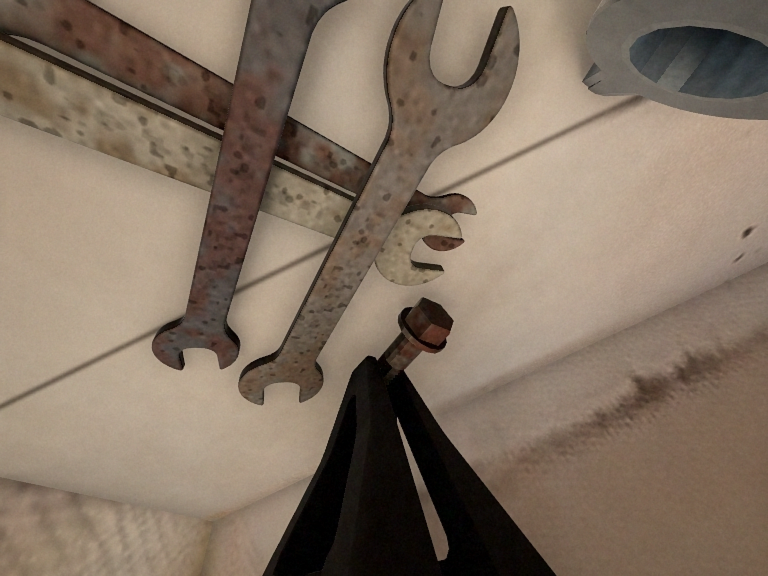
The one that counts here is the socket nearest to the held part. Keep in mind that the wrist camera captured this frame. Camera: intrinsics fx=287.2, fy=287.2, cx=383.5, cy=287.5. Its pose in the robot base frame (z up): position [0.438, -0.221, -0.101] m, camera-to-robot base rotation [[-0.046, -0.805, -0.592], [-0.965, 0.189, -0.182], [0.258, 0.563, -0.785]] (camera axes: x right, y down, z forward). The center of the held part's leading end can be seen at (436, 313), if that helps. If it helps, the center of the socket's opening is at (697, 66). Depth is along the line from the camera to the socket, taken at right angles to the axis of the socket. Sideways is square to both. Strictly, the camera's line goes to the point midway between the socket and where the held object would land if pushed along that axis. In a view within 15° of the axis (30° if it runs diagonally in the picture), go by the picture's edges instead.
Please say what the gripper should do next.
Swing the held part's tail end 8 degrees to the right, pivoting on its leading end. Shift the held part 16 mm to the right and 9 mm toward the viewer. Then push it straight in.
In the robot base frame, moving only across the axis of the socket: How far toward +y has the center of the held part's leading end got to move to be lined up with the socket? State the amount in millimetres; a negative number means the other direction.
-3
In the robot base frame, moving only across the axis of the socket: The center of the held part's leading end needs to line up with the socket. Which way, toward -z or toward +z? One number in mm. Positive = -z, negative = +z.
-18
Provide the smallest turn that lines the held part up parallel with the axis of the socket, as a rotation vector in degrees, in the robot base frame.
[3, 5, 5]
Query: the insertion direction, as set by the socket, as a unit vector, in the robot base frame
[0.88, -0.47, 0.00]
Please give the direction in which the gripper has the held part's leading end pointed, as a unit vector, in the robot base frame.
[0.84, -0.54, 0.11]
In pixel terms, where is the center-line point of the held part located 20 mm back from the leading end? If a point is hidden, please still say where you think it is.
(403, 350)
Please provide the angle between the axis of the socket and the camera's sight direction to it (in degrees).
68
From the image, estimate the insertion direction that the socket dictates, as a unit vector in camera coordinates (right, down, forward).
[0.41, -0.80, -0.44]
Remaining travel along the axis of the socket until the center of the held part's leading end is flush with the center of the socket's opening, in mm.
73 mm
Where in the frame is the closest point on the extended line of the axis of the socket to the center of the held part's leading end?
(472, 355)
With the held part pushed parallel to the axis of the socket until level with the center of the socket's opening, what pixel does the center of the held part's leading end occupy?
(598, 60)
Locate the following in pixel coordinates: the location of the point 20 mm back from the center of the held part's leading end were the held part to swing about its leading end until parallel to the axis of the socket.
(409, 355)
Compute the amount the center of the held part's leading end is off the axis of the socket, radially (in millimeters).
18
